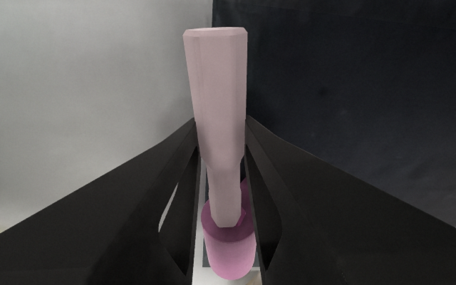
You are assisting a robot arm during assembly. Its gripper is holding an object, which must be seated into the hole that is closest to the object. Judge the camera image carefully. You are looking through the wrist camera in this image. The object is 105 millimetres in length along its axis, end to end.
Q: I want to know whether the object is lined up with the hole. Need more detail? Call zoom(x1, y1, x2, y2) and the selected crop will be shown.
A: zoom(160, 120, 310, 270)
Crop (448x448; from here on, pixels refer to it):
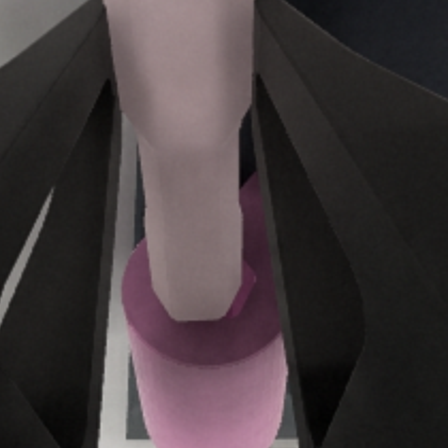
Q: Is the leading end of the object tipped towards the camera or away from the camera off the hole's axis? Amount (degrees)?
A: 2° towards
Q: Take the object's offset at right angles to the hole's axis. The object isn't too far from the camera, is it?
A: No, it isn't.
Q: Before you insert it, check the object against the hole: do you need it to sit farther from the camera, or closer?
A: Farther
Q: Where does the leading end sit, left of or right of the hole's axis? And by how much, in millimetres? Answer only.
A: 2.5 mm left
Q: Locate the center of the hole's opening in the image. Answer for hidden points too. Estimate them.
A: (208, 279)
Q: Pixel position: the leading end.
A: (197, 286)
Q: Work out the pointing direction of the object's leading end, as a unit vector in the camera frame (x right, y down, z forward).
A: [0.03, 0.83, 0.55]
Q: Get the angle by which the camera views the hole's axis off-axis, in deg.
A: 34
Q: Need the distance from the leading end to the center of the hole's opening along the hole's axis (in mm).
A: 2.2
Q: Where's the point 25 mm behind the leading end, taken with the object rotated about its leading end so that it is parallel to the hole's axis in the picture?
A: (193, 210)
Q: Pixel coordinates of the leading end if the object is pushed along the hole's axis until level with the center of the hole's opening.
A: (197, 292)
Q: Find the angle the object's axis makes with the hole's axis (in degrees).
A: 2
